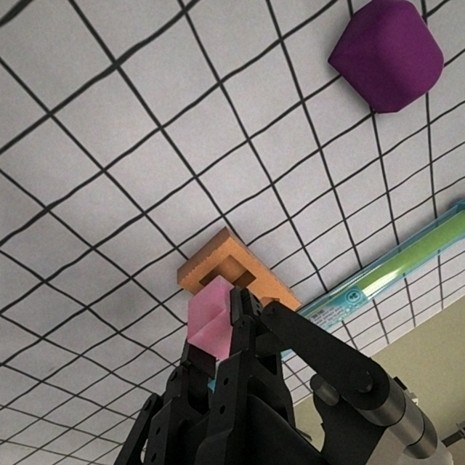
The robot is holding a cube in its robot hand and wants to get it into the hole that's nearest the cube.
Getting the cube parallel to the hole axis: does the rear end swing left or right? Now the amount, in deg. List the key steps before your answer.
Leading end at (219, 299)
30 mm back along its center line: (224, 332)
If it were straight, that would be at (227, 332)
The difference has a component of 2.1 px left
At about 1.56 px/mm, that's 2.1 / 1.56 = 1.3 mm
Its rear end leans asin(1.3 / 30) = 2° that way, so its leading end points right
Answer: 2° right

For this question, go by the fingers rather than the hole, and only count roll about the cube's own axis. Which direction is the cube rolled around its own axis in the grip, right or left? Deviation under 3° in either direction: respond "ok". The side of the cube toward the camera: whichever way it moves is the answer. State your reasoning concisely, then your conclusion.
Across its leading end, its midline runs from (203, 312) to (235, 286)
Square in the fingers, that would run from (203, 312) to (235, 286)
So it's rolled about 0°
Answer: ok

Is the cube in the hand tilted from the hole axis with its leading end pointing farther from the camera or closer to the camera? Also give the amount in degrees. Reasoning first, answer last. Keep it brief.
If it were straight, the cube would be seen about 44° from end-on
It's seen about 43° from end-on
Its rear end leans 44 - 43 = 1° closer to the camera, so its leading end points farther from the camera
Answer: 1° farther

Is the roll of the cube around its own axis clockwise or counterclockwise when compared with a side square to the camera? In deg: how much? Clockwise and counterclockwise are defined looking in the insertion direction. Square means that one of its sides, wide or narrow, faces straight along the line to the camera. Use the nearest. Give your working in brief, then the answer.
Across its leading end, its midline runs from (203, 312) to (235, 286)
Square to the camera, that would run from (197, 304) to (240, 295)
So it's rolled about 35° counterclockwise
Answer: 35° counterclockwise
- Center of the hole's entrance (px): (228, 280)
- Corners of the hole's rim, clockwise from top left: (197, 282), (229, 253), (257, 278), (227, 303)
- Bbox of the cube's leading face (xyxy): [187, 273, 249, 322]
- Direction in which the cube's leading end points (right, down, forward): [-0.18, -0.43, 0.89]
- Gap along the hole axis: 17.1 mm
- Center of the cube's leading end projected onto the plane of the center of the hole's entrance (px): (215, 285)
